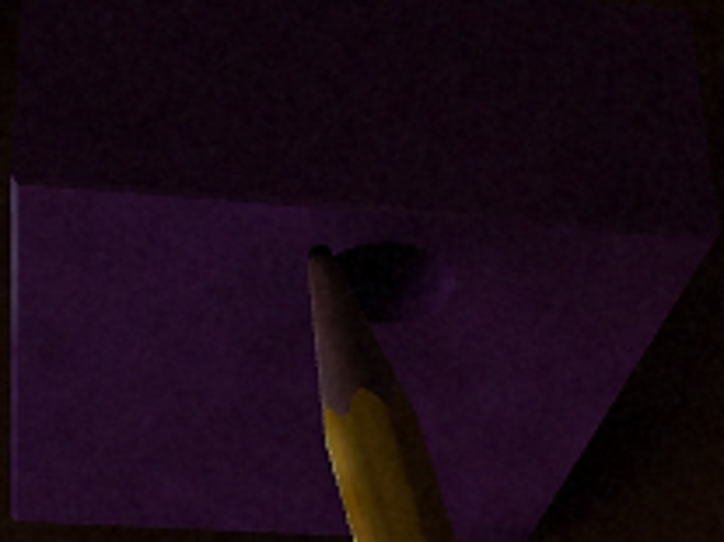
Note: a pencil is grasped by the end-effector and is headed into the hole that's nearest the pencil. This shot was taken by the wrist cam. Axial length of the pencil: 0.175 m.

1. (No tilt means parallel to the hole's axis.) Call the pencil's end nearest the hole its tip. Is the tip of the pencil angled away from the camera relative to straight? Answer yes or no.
yes

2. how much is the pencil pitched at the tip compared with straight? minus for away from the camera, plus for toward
-3°

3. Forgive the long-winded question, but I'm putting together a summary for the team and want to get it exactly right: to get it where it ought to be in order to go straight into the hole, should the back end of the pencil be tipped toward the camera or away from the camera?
Away

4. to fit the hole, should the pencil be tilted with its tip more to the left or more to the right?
right

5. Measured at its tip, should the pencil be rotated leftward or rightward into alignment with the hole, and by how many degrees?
Rightward, 12°

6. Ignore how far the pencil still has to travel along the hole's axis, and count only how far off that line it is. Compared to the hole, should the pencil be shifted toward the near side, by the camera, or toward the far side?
Toward the far side, 8.5 mm.

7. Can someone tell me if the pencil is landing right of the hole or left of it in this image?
It's landing left of it.

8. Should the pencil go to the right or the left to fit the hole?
It should go to the right.

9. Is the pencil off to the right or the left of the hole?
It's off to the left.
